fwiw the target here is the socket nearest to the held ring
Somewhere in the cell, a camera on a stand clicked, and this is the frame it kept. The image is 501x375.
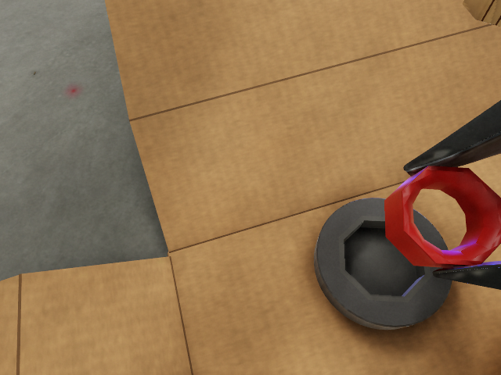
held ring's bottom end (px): (429, 221)
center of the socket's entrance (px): (383, 256)
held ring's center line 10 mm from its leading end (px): (444, 216)
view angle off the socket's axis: 23°
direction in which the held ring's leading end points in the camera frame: [-0.01, 0.26, 0.97]
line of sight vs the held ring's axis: 29°
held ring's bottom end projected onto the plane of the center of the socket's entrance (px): (400, 247)
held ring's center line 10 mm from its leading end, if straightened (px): (441, 210)
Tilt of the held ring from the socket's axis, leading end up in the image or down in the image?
up
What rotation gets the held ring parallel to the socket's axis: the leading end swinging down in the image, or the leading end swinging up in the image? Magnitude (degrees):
12° down
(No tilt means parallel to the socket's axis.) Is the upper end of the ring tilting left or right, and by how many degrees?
Right, 4 degrees
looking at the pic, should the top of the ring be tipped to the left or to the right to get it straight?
left
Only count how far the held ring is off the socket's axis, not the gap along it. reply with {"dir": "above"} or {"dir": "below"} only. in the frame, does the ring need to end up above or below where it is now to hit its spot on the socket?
{"dir": "below"}
